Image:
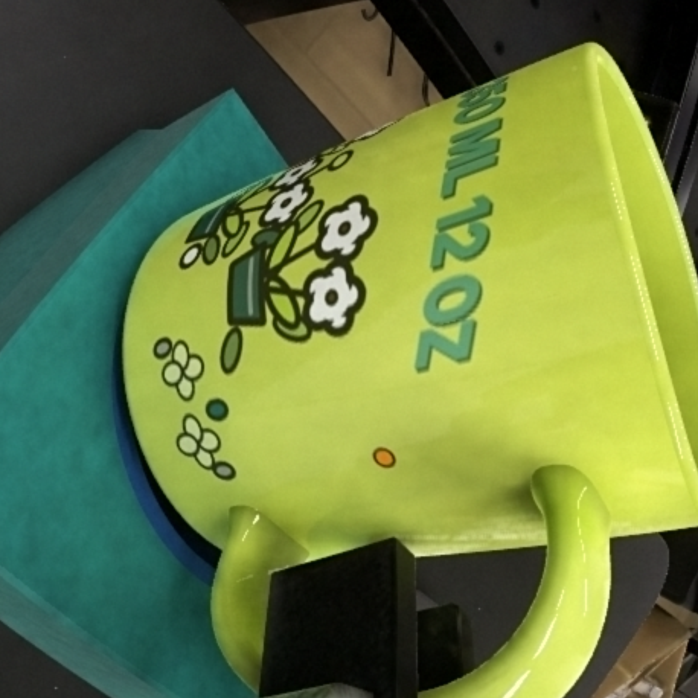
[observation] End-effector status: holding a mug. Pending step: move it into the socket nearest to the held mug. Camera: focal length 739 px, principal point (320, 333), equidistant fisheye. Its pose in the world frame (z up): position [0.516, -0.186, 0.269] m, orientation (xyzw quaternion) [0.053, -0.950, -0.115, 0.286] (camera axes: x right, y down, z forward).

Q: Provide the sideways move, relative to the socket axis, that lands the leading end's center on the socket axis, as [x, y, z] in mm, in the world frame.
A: [-8.1, 5.6, 0.0]

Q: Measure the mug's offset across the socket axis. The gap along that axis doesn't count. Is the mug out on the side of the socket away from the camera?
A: No

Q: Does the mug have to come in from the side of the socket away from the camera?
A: No

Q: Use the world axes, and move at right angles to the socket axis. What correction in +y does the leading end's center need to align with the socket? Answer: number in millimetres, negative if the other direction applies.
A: 5.6

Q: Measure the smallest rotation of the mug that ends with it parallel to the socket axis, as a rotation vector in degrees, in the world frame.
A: [0, 2, 1]

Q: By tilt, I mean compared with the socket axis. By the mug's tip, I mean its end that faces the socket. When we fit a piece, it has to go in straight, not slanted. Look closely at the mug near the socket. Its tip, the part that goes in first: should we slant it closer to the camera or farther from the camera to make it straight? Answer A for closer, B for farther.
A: B

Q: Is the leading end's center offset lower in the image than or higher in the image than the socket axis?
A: Higher

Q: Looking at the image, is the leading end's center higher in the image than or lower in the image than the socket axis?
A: Higher
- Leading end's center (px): (259, 382)
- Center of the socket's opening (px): (270, 407)
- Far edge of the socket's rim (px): (364, 383)
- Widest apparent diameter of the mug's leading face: 357 px
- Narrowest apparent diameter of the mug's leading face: 231 px
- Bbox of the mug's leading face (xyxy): [117, 211, 358, 563]
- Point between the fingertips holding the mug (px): (377, 593)
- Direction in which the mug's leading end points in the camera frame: [-0.80, 0.23, 0.55]
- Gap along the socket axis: 4.7 mm
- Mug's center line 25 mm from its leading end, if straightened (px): (345, 361)
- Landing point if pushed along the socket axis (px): (244, 386)
